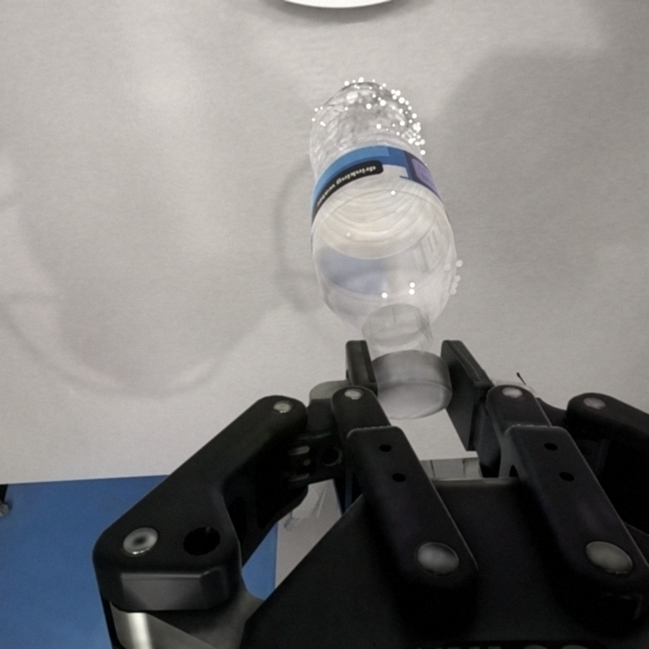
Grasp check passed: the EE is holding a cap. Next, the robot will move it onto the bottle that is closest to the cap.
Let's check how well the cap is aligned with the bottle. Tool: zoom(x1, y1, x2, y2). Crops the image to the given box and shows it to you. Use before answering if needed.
zoom(330, 260, 480, 410)
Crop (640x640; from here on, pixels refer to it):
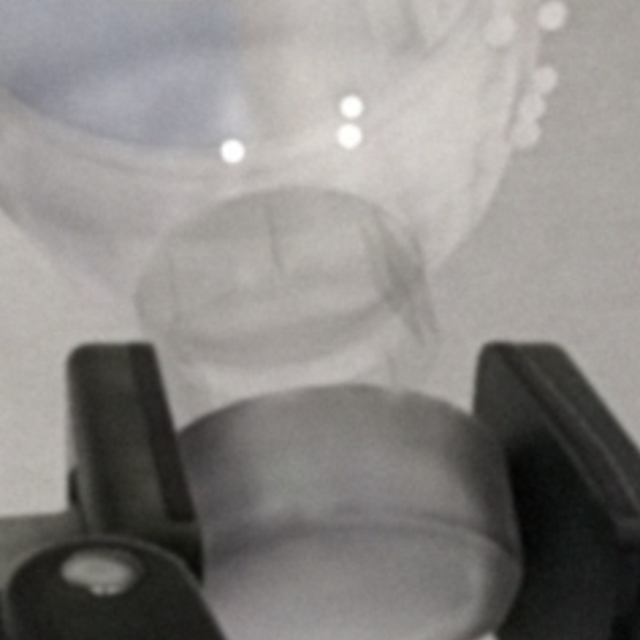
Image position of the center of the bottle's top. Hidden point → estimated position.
(293, 370)
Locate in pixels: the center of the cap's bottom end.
(317, 475)
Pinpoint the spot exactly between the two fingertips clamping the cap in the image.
(307, 449)
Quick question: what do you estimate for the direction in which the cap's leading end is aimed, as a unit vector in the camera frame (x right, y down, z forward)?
[-0.02, -0.81, 0.58]
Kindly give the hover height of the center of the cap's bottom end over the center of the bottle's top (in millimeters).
7.8 mm
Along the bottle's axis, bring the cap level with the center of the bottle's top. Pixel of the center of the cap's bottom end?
(305, 405)
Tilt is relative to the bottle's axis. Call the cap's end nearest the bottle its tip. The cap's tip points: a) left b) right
b
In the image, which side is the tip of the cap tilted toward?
Right
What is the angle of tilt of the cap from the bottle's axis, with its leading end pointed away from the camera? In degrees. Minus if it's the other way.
-11
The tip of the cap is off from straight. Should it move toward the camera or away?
away
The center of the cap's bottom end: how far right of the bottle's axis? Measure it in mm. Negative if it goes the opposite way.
0.4
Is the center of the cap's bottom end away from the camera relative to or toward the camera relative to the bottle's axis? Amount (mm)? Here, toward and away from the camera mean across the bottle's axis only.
Away, 4.5 mm
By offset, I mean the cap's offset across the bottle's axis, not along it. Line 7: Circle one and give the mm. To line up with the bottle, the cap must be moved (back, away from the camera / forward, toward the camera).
Forward, toward the camera, 4.5 mm
